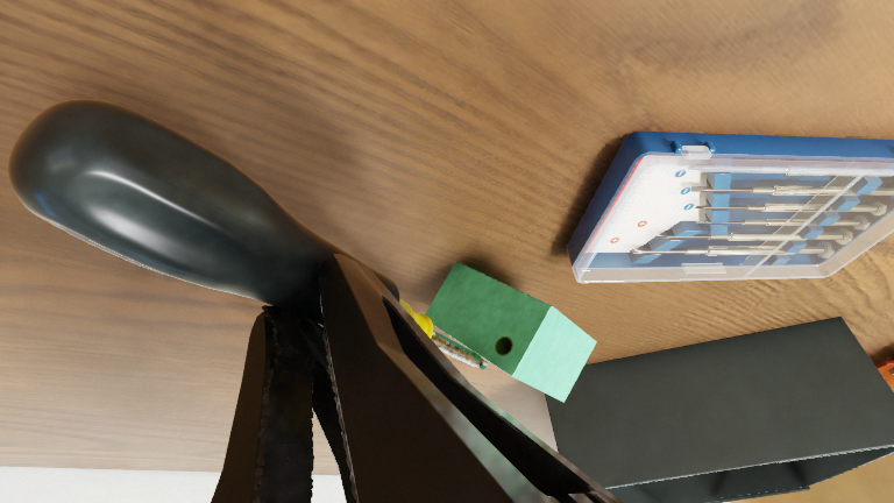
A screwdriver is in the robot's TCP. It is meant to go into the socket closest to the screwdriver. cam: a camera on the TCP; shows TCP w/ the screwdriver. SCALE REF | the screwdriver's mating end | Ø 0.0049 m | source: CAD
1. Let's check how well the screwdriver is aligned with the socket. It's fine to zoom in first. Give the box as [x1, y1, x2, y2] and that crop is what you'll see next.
[430, 310, 550, 430]
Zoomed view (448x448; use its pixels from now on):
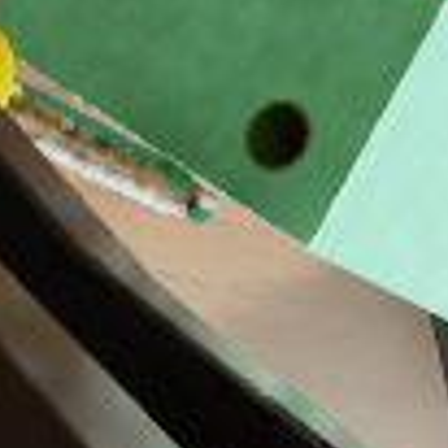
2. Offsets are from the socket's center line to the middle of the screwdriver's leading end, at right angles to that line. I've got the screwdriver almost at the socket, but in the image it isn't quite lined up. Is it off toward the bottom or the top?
bottom
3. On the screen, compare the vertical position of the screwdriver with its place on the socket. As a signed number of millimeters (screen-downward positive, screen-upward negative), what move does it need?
-10 mm
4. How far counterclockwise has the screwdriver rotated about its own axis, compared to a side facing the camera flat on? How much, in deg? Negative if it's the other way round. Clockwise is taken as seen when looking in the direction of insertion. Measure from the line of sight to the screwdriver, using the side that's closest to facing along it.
-6
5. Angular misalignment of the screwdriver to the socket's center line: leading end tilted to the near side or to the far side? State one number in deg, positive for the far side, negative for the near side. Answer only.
7
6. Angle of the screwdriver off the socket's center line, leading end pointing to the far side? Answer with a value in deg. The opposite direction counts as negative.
7
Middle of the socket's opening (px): (277, 135)
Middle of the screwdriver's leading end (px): (211, 209)
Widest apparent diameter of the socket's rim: 66 px
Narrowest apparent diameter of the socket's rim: 55 px
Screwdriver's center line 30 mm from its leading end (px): (67, 136)
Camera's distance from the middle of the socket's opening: 18.4 cm
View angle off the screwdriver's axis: 28°
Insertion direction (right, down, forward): [0.58, 0.43, 0.69]
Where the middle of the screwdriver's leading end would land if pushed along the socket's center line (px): (221, 213)
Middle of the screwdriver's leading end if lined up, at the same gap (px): (268, 130)
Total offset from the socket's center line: 10 mm
